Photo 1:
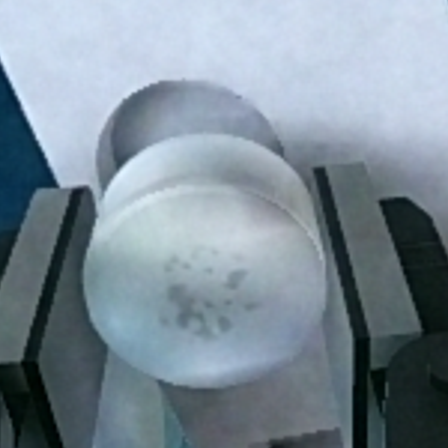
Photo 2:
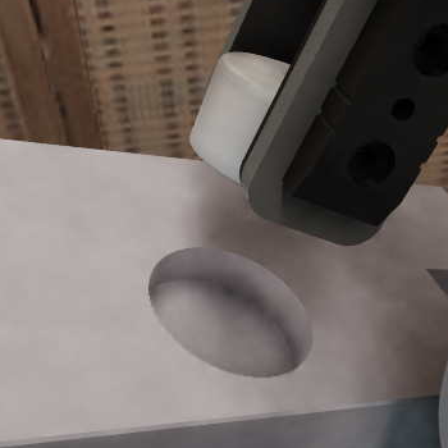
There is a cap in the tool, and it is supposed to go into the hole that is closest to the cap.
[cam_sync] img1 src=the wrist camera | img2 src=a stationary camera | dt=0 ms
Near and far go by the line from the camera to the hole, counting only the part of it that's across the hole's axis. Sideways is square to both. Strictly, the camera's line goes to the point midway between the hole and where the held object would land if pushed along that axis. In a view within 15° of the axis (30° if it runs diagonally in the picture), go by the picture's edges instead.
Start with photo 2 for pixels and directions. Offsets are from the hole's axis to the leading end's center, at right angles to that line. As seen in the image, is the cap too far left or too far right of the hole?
Too far left
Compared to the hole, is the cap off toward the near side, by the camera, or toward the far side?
Toward the far side, 6 mm.
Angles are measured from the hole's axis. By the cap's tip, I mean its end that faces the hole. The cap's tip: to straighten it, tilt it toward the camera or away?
Away, by 9°.
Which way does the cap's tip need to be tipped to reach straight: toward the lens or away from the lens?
Away from the lens, by 9°.
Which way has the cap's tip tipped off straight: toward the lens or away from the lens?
Toward the lens, by 9°.
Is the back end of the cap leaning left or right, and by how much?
Left, 3°
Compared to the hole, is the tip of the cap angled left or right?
Right.
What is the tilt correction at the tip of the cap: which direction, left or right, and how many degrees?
Left, 3°
